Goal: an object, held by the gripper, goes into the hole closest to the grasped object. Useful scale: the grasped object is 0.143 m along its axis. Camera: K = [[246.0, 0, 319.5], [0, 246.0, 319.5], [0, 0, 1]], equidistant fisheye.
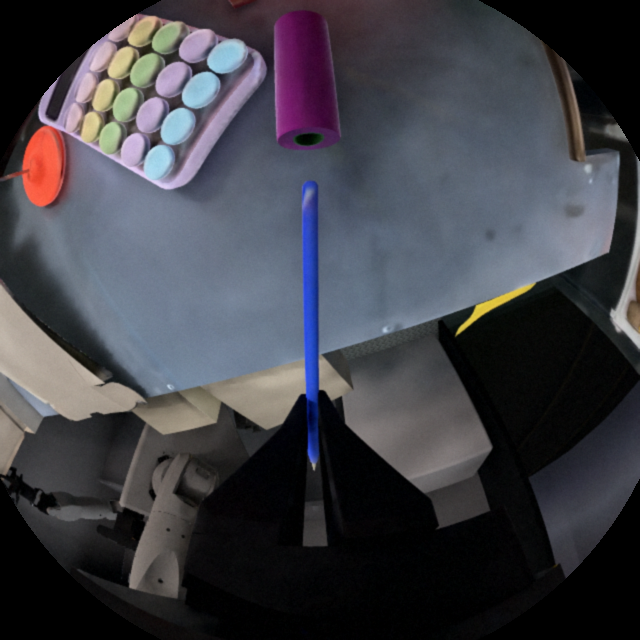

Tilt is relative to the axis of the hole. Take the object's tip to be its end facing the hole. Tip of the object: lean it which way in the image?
Left

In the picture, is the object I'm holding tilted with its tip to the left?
No

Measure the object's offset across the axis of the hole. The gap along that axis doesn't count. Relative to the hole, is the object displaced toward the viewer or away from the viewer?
Away from the viewer

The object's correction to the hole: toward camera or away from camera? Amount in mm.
Toward camera, 9.8 mm.
